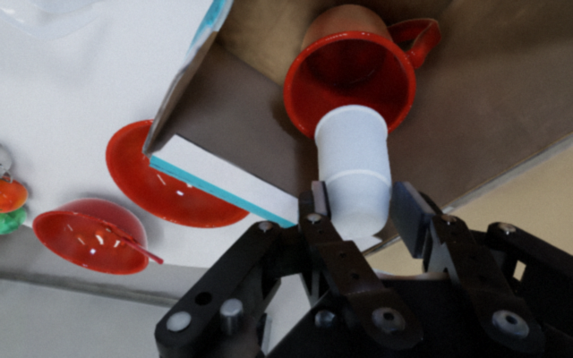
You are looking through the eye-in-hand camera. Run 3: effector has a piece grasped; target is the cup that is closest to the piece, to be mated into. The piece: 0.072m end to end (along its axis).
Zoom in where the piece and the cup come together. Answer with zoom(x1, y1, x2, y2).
zoom(150, 0, 480, 330)
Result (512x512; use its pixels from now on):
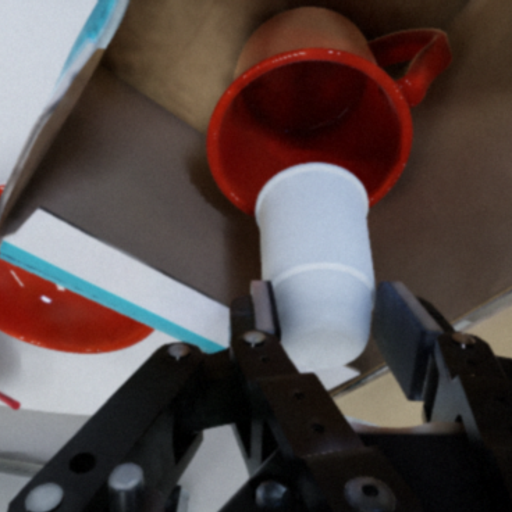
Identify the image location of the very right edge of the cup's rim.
[403, 143]
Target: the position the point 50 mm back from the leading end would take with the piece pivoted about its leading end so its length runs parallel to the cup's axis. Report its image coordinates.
[314, 295]
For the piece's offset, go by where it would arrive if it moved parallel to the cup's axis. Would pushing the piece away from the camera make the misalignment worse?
Yes
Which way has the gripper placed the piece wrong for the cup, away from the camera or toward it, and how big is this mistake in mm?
Away from the camera, 7.2 mm.
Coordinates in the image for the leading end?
[310, 207]
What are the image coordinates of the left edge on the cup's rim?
[215, 160]
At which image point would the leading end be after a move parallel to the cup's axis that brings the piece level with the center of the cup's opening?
[308, 166]
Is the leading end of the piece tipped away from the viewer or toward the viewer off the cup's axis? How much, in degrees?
Toward, 2°
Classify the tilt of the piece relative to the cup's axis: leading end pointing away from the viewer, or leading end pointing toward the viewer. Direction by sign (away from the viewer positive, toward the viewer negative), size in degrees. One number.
-2
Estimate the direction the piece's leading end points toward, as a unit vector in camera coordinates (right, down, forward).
[0.08, -0.73, 0.68]
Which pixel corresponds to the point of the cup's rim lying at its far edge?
[309, 224]
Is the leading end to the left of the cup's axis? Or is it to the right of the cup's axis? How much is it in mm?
Right, 0.8 mm
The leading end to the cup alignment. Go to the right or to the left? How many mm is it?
Left, 0.8 mm
